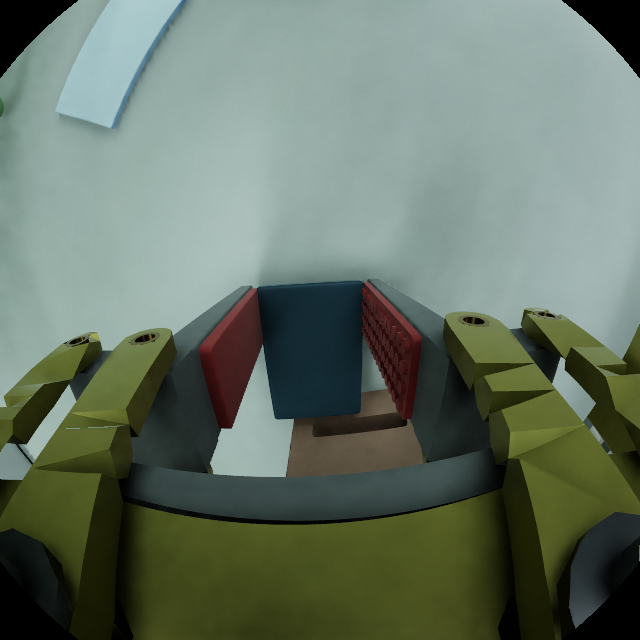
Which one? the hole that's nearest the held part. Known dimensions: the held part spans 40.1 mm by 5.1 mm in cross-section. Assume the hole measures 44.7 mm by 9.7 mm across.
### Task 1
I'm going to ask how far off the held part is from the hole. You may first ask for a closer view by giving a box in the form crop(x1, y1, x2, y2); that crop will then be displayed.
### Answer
crop(170, 180, 430, 440)
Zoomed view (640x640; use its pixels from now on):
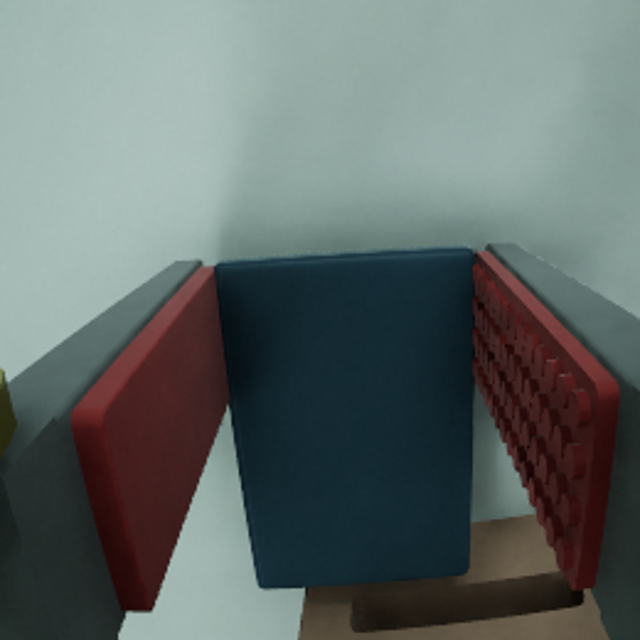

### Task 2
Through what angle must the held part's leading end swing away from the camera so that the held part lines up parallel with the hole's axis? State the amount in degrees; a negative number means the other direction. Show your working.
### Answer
If it were straight, the held part would be seen about 44° from end-on
It's seen about 50° from end-on
Its back end leans 50 - 44 = 6° away from the camera, so its leading end points toward the camera
So: 6

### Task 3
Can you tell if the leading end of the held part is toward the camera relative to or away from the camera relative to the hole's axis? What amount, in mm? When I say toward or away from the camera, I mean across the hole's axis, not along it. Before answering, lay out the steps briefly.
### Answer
Leading end at [363, 578], hole at [466, 602]
Gap along the axis ≈ 6.6 mm
Pushed straight in, it lands at [369, 601]
Its miss has a component of 21.7 px away from the camera
Scale that way ≈ 3.82 px/mm
Offset = 21.7 / 3.82 = 5.7 mm
So: Away, 5.7 mm

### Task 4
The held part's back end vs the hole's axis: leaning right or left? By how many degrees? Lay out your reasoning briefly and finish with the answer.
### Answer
Leading end at [363, 578]
50 mm back along its center line: [347, 328]
If it were straight, that would be at [302, 349]
The difference has a component of 47.0 px right
At about 6.52 px/mm, that's 47.0 / 6.52 = 7.2 mm
Its back end leans asin(7.2 / 50) = 8° that way, so its leading end points left
So: Right, 8°

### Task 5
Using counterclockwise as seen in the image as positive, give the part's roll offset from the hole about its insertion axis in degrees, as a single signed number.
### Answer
7

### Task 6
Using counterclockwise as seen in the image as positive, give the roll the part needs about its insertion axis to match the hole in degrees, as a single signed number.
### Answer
-7

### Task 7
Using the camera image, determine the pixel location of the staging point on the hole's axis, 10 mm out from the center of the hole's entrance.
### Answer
[461, 567]

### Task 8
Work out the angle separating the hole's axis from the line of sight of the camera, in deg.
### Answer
40°

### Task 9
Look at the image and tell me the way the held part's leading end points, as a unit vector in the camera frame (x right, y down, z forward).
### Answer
[0.05, 0.94, 0.34]

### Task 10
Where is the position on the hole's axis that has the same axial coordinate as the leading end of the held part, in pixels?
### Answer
[463, 580]

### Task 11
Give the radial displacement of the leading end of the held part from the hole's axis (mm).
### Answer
19.0 mm
